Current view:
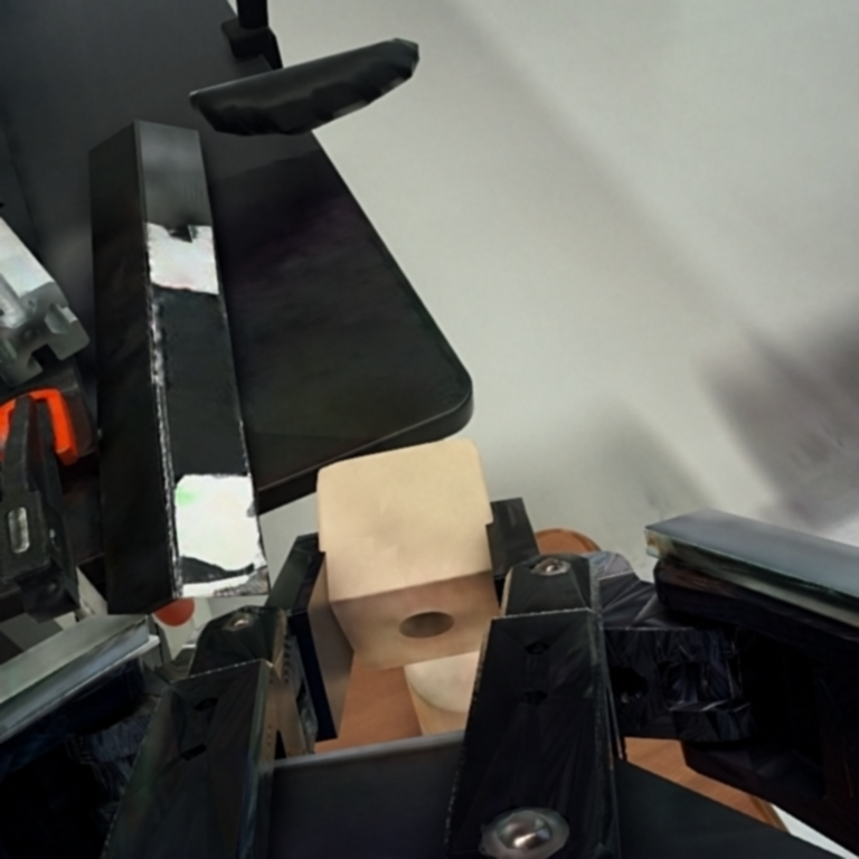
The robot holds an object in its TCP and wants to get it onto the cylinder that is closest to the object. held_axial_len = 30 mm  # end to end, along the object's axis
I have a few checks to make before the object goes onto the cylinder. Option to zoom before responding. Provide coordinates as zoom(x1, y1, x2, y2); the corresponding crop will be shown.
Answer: zoom(210, 450, 590, 830)
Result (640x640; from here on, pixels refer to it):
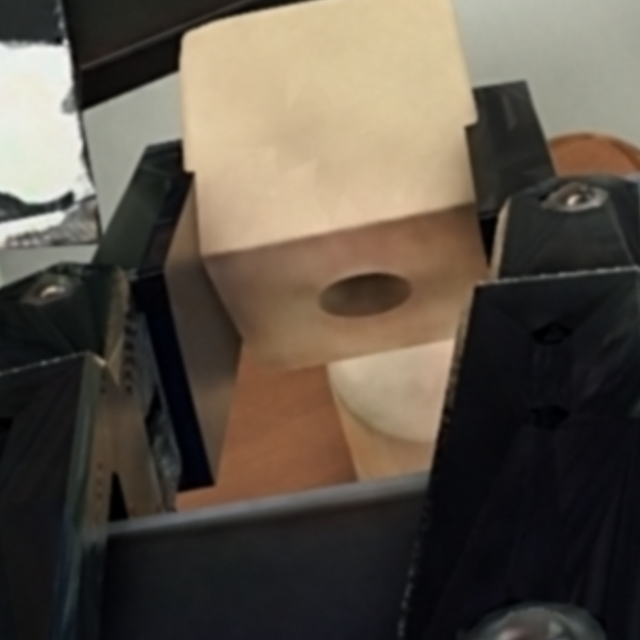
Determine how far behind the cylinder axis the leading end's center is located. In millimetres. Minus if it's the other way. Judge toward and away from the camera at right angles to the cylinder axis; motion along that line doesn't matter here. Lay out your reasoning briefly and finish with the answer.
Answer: Leading end at (371, 242), cylinder at (424, 338)
Gap along the axis ≈ 41.0 mm
Pushed straight on, it lands at (396, 374)
Its miss has a component of 30.9 px toward the viewer
Scale that way ≈ 6.85 px/mm
Offset = 30.9 / 6.85 = 4.5 mm
So: -4.5
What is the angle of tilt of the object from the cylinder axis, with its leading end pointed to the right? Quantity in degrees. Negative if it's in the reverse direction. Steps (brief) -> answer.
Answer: Leading end at (371, 242)
20 mm back along its center line: (341, 156)
If it were straight, that would be at (355, 156)
The difference has a component of 13.3 px to the left
At about 9.48 px/mm, that's 13.3 / 9.48 = 1.4 mm
Its top leans asin(1.4 / 20) = 4° that way, so its leading end points to the right
So: 4
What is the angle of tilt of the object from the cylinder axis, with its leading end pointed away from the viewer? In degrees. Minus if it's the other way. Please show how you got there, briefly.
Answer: If it were straight, the object would be seen about 27° from end-on
It's seen about 28° from end-on
Its top leans 28 - 27 = 1° away from the viewer, so its leading end points toward the viewer
So: -1
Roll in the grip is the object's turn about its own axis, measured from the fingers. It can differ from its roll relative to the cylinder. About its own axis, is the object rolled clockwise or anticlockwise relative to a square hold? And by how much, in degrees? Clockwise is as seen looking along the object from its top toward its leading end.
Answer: Anticlockwise, 1°
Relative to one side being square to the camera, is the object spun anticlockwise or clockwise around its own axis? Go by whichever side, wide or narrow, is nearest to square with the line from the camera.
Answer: Clockwise
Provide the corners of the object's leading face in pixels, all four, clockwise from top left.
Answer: (238, 163), (476, 117), (520, 329), (255, 378)
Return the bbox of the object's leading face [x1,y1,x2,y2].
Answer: [238, 117, 520, 378]
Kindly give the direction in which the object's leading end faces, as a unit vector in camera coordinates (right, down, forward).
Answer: [0.16, 0.60, 0.78]
